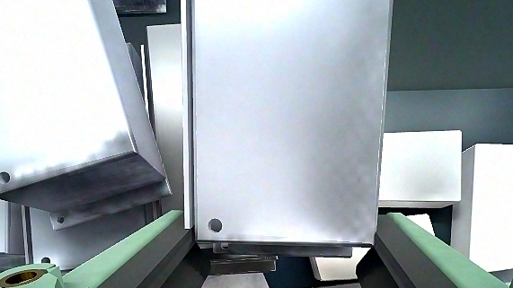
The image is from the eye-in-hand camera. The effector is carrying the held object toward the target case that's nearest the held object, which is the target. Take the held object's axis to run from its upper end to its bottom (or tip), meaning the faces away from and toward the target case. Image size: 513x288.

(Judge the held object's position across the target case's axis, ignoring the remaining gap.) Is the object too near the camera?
Yes
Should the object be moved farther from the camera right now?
Yes
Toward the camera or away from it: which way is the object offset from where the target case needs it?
Toward
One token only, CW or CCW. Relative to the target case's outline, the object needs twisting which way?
CCW
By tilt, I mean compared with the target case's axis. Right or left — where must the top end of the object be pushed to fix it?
It must be pushed to the right.
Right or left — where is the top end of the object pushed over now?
It is pushed over to the left.
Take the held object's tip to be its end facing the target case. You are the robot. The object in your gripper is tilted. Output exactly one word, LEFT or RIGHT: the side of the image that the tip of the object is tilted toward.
RIGHT
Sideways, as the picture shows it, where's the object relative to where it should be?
Too far right
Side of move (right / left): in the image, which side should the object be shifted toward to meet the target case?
Left
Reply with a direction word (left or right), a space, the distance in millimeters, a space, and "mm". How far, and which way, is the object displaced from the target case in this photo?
right 30.9 mm
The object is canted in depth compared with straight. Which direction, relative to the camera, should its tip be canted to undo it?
Toward the camera
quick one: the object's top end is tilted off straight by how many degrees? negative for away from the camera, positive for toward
+8°
